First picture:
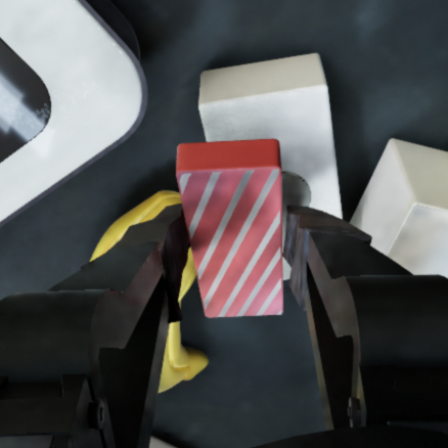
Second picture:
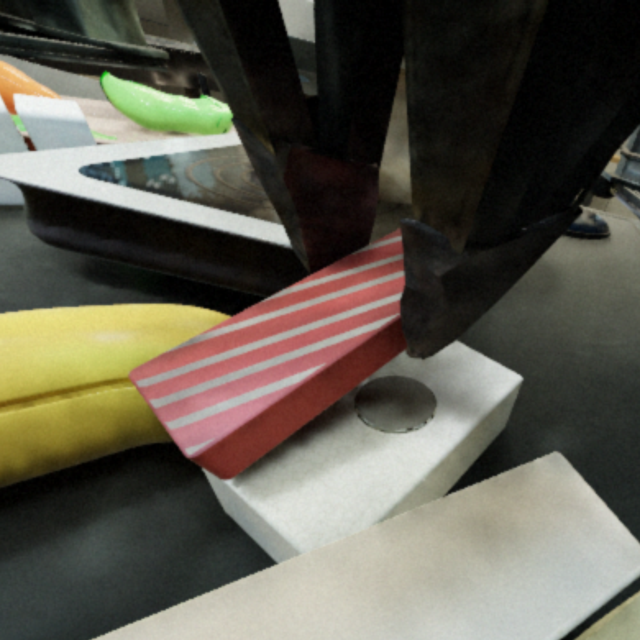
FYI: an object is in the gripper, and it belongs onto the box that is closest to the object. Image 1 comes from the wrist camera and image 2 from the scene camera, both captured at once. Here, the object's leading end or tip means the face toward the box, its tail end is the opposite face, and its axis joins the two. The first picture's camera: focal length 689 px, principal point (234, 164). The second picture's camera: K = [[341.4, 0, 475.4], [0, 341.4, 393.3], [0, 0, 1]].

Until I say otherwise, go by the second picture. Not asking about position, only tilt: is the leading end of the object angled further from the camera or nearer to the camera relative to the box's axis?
Further

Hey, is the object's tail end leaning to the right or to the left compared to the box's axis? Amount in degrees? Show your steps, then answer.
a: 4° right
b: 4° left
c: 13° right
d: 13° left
Leading end at (362, 328)
10 mm back along its center line: (349, 292)
If it were straight, that would be at (362, 287)
The difference has a component of 12.1 px to the left
At about 5.19 px/mm, that's 12.1 / 5.19 = 2.3 mm
Its tail end leans asin(2.3 / 10) = 13° that way, so its leading end points to the right
=> d

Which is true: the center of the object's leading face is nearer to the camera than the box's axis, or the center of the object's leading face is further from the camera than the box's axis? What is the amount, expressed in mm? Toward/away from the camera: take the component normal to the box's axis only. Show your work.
The second picture: leading end at (362, 328), box at (397, 401)
The first picture: leading end at (236, 226), box at (280, 198)
Let g be the gap along the axis, d the offset away from the second picture's camera, and s the offset to the right in the second picture
s ≈ -8.1 mm
In the second picture it looks 15.8 mm out along the axis: 0.73 g + 0.69 d + 0.05 s = 15.8
In the first picture it looks 6.6 mm out along the axis: 0.6 g - 0.54 d - 0.59 s = 6.6
Solving: g = 12.4 mm, d = 10.4 mm
=> Further, 10.4 mm
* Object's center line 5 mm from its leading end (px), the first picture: (237, 241)
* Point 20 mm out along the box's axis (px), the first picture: (284, 242)
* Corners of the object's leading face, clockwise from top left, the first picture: (176, 142), (279, 136), (281, 289), (205, 292)
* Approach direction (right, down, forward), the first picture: [0.00, -0.56, 0.83]
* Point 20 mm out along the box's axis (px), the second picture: (402, 327)
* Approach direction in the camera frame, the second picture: [-0.20, 0.74, 0.64]
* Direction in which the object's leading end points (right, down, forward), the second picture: [0.00, 0.59, 0.81]
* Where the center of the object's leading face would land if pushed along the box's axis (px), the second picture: (363, 372)
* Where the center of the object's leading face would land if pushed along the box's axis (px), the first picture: (236, 200)
